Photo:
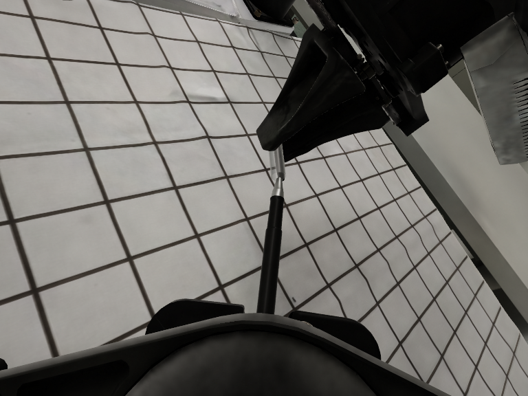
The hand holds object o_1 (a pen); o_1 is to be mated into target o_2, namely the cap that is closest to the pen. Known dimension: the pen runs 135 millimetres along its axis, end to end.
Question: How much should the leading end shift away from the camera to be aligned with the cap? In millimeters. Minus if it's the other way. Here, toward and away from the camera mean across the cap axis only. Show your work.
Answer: Leading end at (279, 178), cap at (278, 176)
Gap along the axis ≈ 4.1 mm
Pushed straight in, it lands at (278, 173)
Its miss has a component of 3.2 px closer to the camera
Scale that way ≈ 0.91 px/mm
Offset = 3.2 / 0.91 = 3.5 mm
=> 3.5
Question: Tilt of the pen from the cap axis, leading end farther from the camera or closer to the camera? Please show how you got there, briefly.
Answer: Leading end at (279, 178)
50 mm back along its center line: (271, 252)
If it were straight, that would be at (287, 254)
The difference has a component of 1.6 px closer to the camera
At about 0.68 px/mm, that's 1.6 / 0.68 = 2.4 mm
Its back end leans asin(2.4 / 50) = 3° that way, so its leading end points farther from the camera
=> Farther
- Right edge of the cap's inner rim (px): (285, 175)
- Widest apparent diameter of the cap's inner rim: 14 px
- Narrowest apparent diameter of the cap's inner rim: 8 px
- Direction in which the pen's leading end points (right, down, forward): [0.11, -0.83, 0.54]
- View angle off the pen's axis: 53 degrees
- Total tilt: 10 degrees
